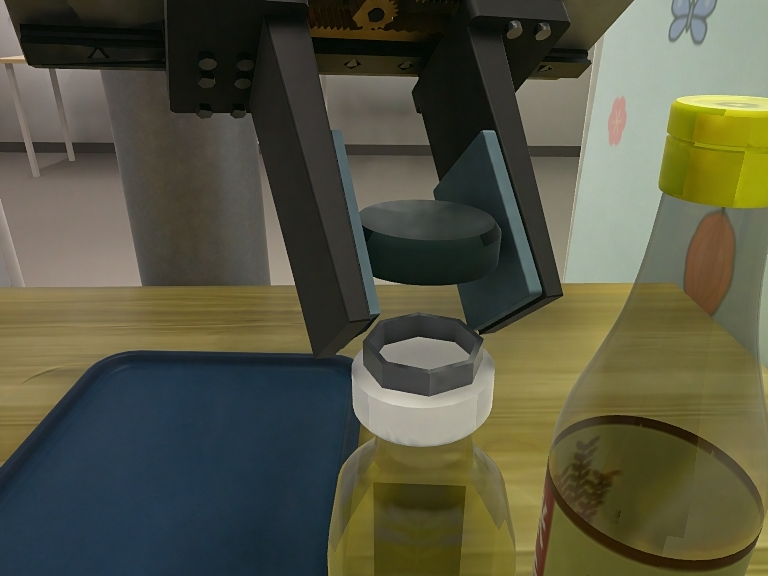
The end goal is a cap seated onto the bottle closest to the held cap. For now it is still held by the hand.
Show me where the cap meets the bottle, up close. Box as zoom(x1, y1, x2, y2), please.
zoom(270, 160, 560, 450)
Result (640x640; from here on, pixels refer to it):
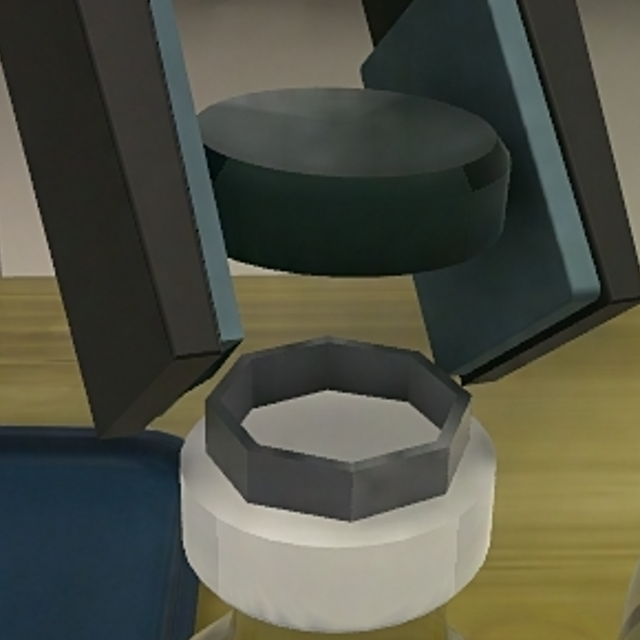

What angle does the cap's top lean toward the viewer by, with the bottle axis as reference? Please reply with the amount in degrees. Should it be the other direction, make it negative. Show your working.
If it were straight, the cap would be seen about 68° from end-on
It's seen about 69° from end-on
Its top leans 69 - 68 = 1° away from the viewer, so its lower end points toward the viewer
Answer: -1

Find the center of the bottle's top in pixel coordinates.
(338, 397)

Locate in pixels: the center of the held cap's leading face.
(336, 216)

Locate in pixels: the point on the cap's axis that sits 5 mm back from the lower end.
(340, 167)

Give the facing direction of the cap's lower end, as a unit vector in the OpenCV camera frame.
[-0.06, 0.91, 0.41]

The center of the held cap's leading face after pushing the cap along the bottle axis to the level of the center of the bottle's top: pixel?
(331, 388)

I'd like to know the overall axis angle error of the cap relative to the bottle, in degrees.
3 degrees
